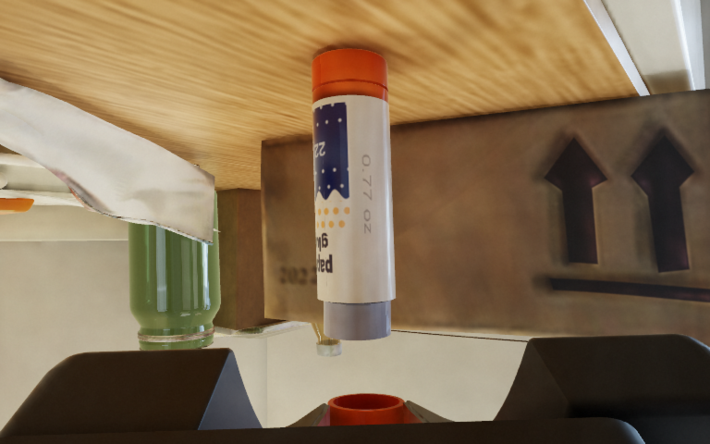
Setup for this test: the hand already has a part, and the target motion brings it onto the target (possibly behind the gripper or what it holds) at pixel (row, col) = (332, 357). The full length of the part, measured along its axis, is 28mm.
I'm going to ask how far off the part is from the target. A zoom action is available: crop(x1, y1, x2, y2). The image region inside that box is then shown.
crop(270, 254, 460, 444)
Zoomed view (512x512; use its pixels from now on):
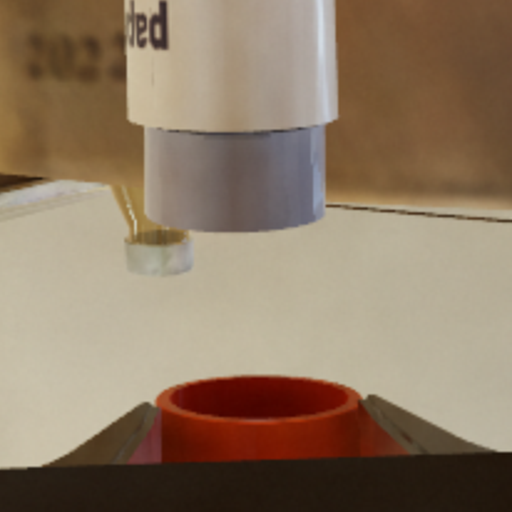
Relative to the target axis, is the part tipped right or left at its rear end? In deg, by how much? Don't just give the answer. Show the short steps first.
Leading end at (258, 396)
10 mm back along its center line: (260, 479)
If it were straight, that would be at (259, 475)
The difference has a component of 0.1 px left
At about 7.79 px/mm, that's 0.1 / 7.79 = 0.0 mm
Its rear end leans asin(0.0 / 10) = 0° that way
Answer: 0 deg
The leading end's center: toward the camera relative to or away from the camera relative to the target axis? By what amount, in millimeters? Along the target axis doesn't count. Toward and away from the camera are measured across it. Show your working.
Leading end at (258, 396), target at (235, 212)
Gap along the axis ≈ 25.8 mm
Pushed straight on, it lands at (256, 194)
Its miss has a component of 17.1 px away from the camera
Scale that way ≈ 1.65 px/mm
Offset = 17.1 / 1.65 = 10.4 mm
Answer: 10.4 mm away
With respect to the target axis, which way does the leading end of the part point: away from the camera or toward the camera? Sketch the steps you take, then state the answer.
Leading end at (258, 396)
10 mm back along its center line: (260, 479)
If it were straight, that would be at (259, 475)
The difference has a component of 4.5 px toward the camera
At about 3.39 px/mm, that's 4.5 / 3.39 = 1.3 mm
Its rear end leans asin(1.3 / 10) = 7° that way, so its leading end points away from the camera
Answer: away
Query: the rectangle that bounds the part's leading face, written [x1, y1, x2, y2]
[155, 374, 362, 422]
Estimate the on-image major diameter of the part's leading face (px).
208
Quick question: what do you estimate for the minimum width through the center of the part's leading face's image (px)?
48
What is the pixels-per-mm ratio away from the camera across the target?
1.8
